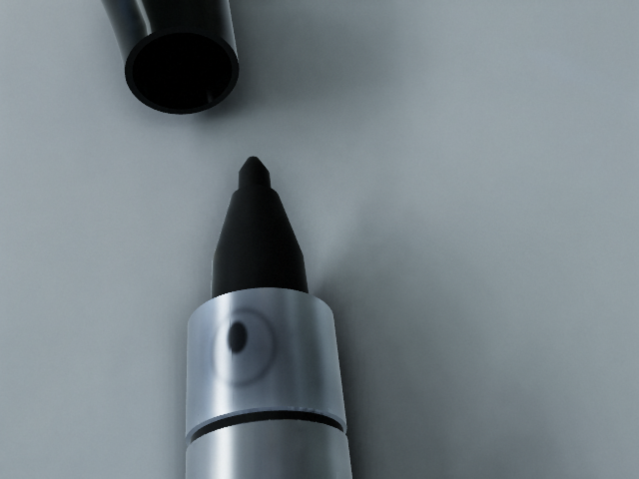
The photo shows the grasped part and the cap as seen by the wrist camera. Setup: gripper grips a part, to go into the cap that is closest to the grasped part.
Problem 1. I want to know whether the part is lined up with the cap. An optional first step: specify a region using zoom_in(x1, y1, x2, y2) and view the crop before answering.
zoom_in(60, 0, 450, 390)
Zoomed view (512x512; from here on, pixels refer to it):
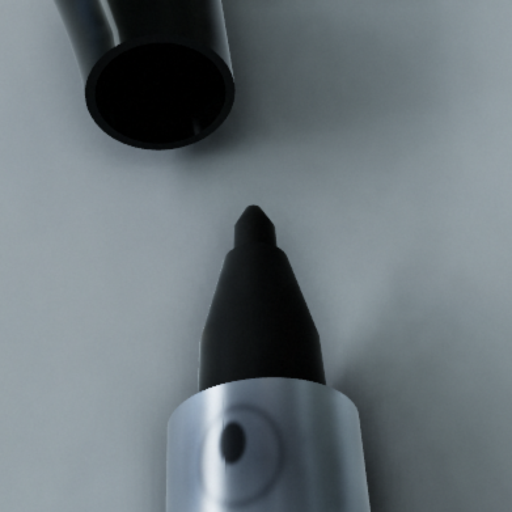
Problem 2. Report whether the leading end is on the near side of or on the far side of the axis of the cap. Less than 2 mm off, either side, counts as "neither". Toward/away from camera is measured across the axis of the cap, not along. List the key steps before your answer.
Leading end at [253, 208], cap at [161, 95]
Gap along the axis ≈ 17.2 mm
Pushed straight in, it lands at [226, 90]
Its miss has a component of 4.9 px to the far side
Scale that way ≈ 7.35 px/mm
Offset = 4.9 / 7.35 = 0.7 mm
=> neither
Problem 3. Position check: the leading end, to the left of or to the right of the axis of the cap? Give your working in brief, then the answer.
Leading end at [253, 208], cap at [161, 95]
Gap along the axis ≈ 17.2 mm
Pushed straight in, it lands at [226, 90]
Its miss has a component of 64.8 px right
Scale that way ≈ 9.43 px/mm
Offset = 64.8 / 9.43 = 6.9 mm
=> Right
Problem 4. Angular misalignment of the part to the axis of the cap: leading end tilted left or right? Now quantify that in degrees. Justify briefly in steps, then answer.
Leading end at [253, 208]
30 mm back along its center line: [268, 498]
If it were straight, that would be at [316, 491]
The difference has a component of 49.0 px left
At about 12.92 px/mm, that's 49.0 / 12.92 = 3.8 mm
Its back end leans asin(3.8 / 30) = 7° that way, so its leading end points right
=> Right, 7 degrees
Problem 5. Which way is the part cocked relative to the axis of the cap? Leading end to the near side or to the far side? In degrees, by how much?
0 degrees
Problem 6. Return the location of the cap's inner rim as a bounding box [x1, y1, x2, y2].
[94, 42, 225, 143]
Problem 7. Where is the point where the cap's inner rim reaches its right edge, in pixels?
[225, 85]
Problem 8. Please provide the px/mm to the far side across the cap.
7.4
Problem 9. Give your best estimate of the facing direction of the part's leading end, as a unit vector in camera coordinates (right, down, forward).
[-0.10, -0.82, 0.57]
